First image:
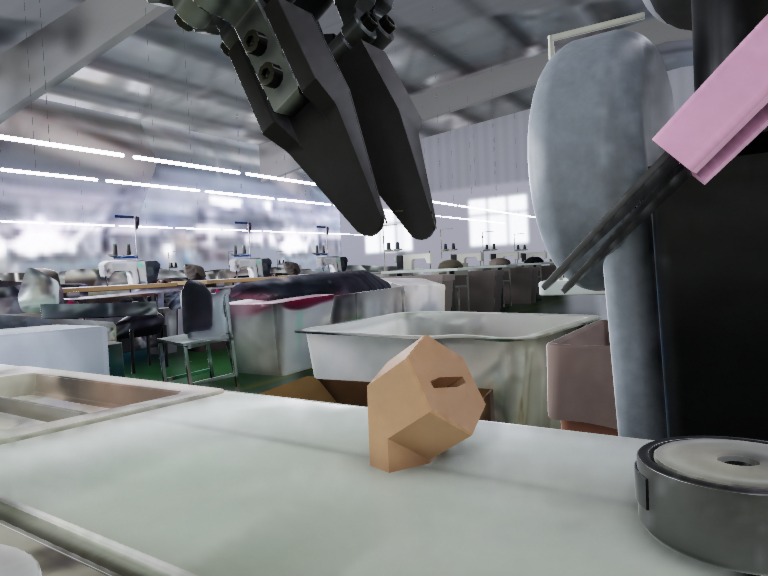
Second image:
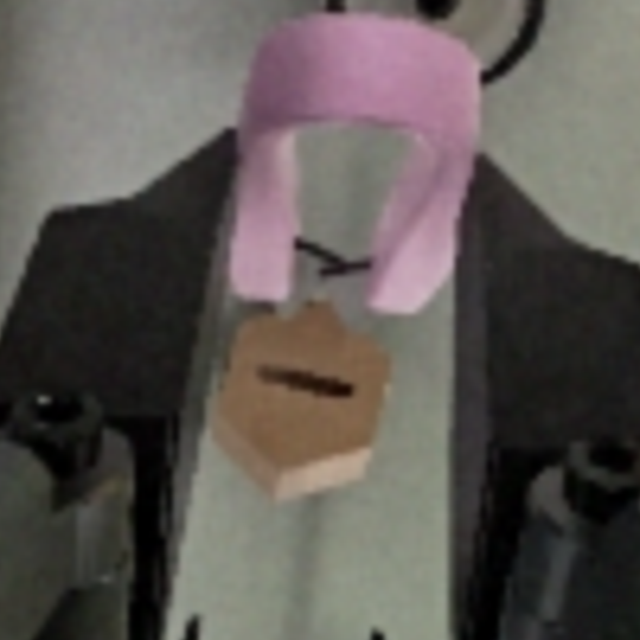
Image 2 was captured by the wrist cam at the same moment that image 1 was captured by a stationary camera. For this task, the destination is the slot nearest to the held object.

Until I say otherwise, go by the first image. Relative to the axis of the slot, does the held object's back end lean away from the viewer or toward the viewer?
away
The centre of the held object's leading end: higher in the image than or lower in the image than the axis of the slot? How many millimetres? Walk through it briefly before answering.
Leading end at [552, 290], slot at [448, 382]
Gap along the axis ≈ 33.7 mm
Pushed straight in, it lands at [440, 366]
Its miss has a component of 17.2 px toward the top of the picture
Scale that way ≈ 4.19 px/mm
Offset = 17.2 / 4.19 = 4.1 mm
Final answer: 4.1 mm higher
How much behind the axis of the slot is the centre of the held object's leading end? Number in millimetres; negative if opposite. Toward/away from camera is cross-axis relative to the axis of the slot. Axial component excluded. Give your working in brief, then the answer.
The first image: leading end at [552, 290], slot at [448, 382]
The second image: leading end at [319, 322], slot at [306, 382]
Let g be the gap along the axis, d the offset away from the first image's camera, and s the offset downward in the first image
s ≈ -4.1 mm
In the first image it looks 29.5 mm out along the axis: 0.86 g + 0.51 d + 0.01 s = 29.5
In the second image it looks 0.0 mm across the axis (right is positive): -0.97 d - 0.25 s = 0.0
Solving: g = 33.7 mm, d = 1.1 mm
Final answer: 1.1
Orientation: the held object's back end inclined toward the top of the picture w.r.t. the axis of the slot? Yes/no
yes
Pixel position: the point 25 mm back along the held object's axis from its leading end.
[641, 201]
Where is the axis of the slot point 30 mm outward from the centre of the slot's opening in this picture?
[548, 316]
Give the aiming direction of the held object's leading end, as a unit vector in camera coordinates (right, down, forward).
[-0.58, 0.70, 0.42]
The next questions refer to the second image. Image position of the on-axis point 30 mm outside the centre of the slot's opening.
[323, 303]
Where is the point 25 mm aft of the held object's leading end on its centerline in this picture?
[328, 282]
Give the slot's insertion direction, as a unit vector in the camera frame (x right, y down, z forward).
[-0.18, 0.56, 0.81]
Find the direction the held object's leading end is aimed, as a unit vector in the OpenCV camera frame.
[-0.14, 0.40, 0.90]
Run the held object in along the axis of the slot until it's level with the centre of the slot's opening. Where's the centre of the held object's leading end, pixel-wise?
[300, 409]
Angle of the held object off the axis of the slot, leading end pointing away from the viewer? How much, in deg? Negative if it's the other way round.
11
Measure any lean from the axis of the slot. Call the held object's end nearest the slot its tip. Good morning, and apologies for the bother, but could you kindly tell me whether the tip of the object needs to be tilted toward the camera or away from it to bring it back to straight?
Toward
